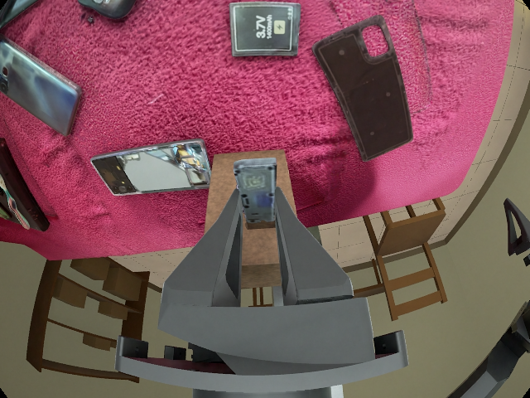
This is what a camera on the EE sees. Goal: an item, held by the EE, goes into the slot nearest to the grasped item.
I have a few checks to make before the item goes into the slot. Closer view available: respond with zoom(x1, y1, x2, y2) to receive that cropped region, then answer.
zoom(180, 100, 350, 270)
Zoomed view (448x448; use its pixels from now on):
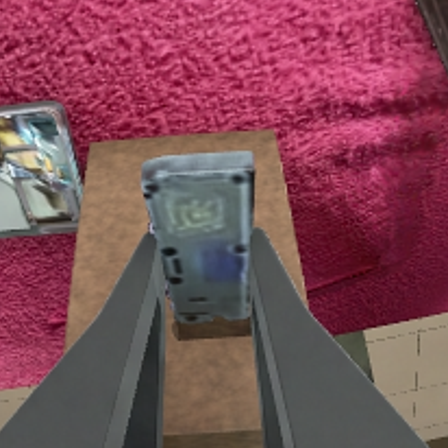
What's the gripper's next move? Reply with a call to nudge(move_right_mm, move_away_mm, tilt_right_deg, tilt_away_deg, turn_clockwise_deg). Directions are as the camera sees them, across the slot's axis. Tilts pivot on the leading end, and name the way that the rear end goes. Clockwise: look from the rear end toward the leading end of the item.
nudge(0.6, 6.8, 1, 8, -2)
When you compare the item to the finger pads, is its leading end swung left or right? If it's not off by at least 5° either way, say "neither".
neither
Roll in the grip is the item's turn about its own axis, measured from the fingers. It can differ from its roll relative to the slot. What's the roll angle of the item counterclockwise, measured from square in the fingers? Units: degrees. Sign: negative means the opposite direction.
0
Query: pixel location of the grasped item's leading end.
(212, 316)
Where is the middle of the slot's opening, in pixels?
(214, 326)
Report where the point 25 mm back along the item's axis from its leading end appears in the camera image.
(206, 272)
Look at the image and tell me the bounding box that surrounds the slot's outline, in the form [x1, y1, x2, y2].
[171, 311, 259, 341]
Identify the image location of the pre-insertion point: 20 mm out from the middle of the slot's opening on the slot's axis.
(211, 288)
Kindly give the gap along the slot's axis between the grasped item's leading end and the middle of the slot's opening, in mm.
15.9 mm
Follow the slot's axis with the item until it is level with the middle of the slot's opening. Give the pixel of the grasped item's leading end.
(214, 344)
